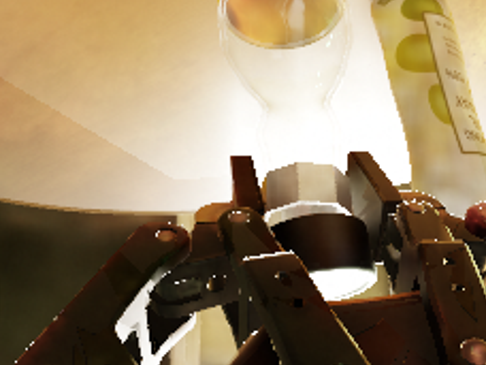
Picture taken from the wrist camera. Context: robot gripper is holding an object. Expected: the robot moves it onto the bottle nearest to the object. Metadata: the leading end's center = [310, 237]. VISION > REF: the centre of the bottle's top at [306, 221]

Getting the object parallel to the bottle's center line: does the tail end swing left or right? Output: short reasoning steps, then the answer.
Leading end at [310, 237]
10 mm back along its center line: [315, 267]
If it were straight, that would be at [312, 268]
The difference has a component of 3.1 px right
At about 3.36 px/mm, that's 3.1 / 3.36 = 0.9 mm
Its tail end leans asin(0.9 / 10) = 5° that way, so its leading end points left
Answer: left

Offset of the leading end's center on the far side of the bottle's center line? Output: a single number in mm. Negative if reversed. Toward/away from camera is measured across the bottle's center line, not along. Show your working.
Leading end at [310, 237], bottle at [306, 221]
Gap along the axis ≈ 7.9 mm
Pushed straight on, it lands at [308, 213]
Its miss has a component of 7.8 px closer to the camera
Scale that way ≈ 1.28 px/mm
Offset = 7.8 / 1.28 = 6.1 mm
Answer: -6.1

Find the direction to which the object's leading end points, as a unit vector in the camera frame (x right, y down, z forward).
[-0.07, -0.84, 0.54]

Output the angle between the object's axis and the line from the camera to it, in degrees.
68
